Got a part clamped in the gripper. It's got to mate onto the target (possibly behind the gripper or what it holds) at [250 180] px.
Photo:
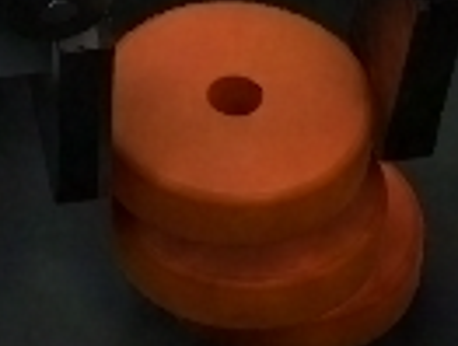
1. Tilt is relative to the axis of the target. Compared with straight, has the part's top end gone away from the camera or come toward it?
Toward

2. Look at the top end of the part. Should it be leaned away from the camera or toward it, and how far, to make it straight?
Away from the camera, 3.7 degrees

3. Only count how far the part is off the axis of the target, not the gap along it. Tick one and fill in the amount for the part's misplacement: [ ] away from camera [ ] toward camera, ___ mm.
Away from camera, 2 mm

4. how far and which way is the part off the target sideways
3 mm left
